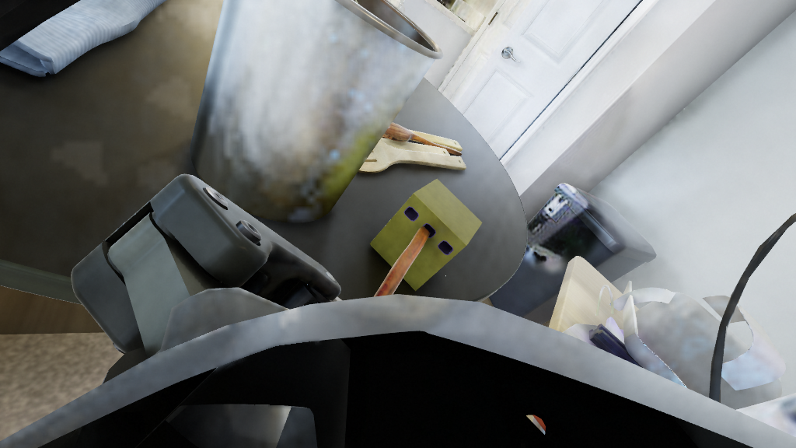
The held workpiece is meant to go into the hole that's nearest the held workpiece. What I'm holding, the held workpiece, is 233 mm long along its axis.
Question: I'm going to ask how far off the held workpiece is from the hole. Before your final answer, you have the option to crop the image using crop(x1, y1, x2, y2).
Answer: crop(380, 180, 480, 280)
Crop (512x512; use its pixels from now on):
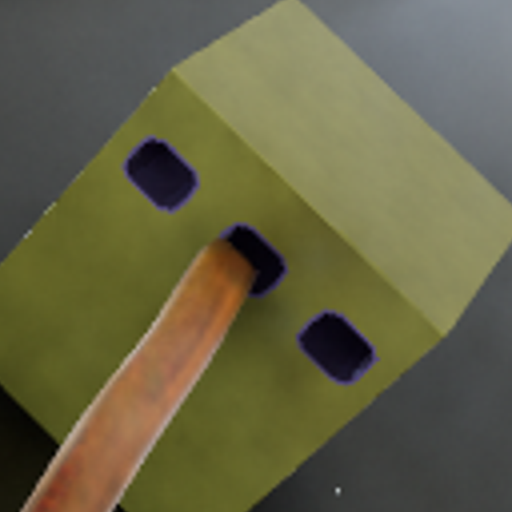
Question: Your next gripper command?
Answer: Tilt the held workpiece's tail end 7° left and 2° toward the top of the picture, pivoting on its leading end. Shift the held workpiece 3.1 mm right and 0.7 mm toward the top of the picture. Then push it straight in.
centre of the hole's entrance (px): (248, 260)
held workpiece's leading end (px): (227, 263)
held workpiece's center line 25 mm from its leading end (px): (185, 328)
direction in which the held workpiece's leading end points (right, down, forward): [0.32, -0.36, 0.88]
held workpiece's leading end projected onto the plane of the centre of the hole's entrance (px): (230, 261)
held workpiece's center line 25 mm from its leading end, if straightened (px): (166, 320)
